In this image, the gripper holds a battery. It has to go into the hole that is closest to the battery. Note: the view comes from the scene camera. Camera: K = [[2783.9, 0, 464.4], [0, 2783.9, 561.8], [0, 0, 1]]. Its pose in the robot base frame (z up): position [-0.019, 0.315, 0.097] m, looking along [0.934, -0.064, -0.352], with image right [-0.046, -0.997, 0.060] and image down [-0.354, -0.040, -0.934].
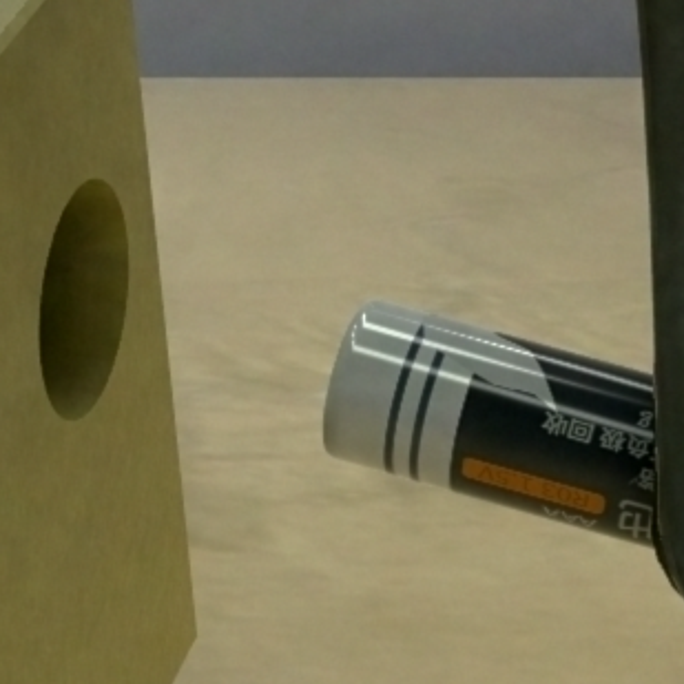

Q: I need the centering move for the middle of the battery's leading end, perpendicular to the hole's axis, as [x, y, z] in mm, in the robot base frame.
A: [-0.4, 0.1, 2.9]
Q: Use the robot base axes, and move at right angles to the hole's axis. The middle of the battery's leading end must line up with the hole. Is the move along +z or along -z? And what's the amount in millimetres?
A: +z, 3 mm
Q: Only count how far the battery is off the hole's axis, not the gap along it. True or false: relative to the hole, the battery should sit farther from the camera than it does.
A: False
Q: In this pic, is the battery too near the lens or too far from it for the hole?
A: Too far
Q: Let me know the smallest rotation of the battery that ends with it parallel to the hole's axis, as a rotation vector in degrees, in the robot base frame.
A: [-8, 2, 0]
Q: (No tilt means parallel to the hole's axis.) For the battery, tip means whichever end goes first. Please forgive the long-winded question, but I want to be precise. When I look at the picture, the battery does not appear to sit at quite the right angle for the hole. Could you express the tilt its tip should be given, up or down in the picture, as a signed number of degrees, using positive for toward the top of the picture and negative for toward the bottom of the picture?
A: -8°
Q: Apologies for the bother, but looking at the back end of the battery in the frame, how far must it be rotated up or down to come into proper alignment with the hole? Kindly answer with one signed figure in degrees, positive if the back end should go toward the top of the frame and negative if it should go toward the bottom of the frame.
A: +8°
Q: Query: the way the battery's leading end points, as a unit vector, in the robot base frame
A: [0.29, 0.95, 0.14]
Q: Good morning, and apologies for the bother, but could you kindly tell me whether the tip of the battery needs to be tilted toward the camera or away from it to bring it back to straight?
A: Away
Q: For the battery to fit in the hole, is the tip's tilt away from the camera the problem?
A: No
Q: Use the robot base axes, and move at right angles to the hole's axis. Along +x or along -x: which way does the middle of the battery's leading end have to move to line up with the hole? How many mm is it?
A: 0 mm
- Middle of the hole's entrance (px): [85, 300]
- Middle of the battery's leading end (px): [345, 375]
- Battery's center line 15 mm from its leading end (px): [572, 439]
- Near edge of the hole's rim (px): [40, 293]
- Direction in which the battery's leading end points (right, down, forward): [-0.95, -0.27, 0.16]
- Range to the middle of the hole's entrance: 18.0 cm
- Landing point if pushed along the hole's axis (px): [87, 341]
